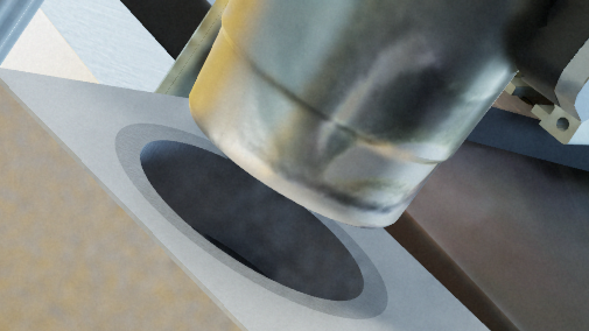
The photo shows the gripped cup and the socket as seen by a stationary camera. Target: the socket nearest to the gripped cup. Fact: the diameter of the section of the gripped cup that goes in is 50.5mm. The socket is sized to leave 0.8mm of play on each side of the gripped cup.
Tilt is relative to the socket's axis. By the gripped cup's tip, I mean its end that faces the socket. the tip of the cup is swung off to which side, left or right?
right

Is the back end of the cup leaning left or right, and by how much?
Left, 2°

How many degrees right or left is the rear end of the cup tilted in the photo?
2° left.

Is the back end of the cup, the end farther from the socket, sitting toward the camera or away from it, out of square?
Away from it

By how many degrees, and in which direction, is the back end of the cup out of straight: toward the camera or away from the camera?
2°, away from the camera

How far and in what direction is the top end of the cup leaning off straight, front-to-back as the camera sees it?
2° away from the camera
